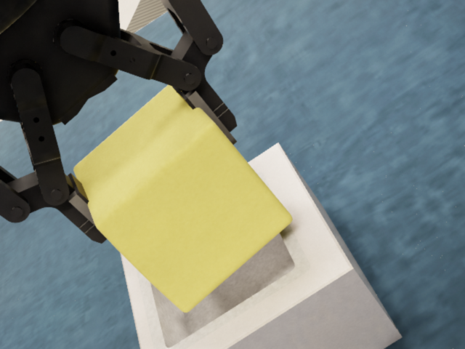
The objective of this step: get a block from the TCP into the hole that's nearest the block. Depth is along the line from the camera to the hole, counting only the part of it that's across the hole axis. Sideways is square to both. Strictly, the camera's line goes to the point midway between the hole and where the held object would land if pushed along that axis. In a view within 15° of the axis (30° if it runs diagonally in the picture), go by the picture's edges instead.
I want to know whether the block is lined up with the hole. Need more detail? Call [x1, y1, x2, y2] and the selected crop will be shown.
[90, 69, 370, 349]
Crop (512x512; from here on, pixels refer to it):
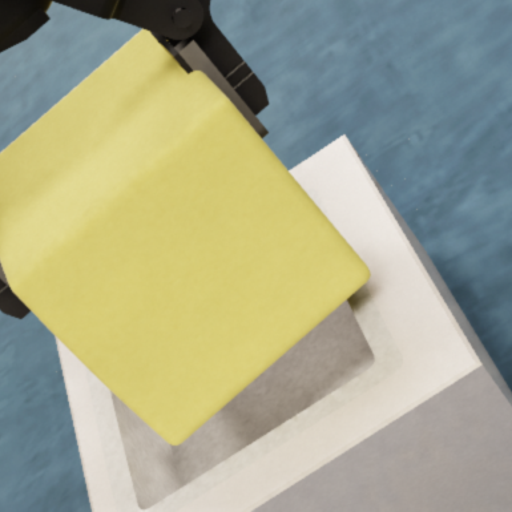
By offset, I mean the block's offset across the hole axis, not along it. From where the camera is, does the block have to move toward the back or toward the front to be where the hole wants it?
front
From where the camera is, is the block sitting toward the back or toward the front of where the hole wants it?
back
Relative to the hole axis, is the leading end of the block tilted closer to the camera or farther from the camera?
Closer
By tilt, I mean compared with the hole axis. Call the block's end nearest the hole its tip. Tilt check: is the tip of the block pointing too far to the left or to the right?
right
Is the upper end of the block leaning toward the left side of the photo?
Yes
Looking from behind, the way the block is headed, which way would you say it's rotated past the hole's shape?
Counterclockwise.
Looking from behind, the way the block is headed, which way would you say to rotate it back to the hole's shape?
Clockwise.
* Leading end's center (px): (234, 308)
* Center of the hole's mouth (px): (225, 351)
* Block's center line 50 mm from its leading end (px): (127, 194)
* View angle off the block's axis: 57°
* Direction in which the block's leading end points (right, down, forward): [0.57, 0.65, 0.50]
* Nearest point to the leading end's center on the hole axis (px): (217, 341)
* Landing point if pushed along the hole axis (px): (243, 318)
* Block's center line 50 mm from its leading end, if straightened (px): (138, 195)
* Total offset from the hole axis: 12 mm
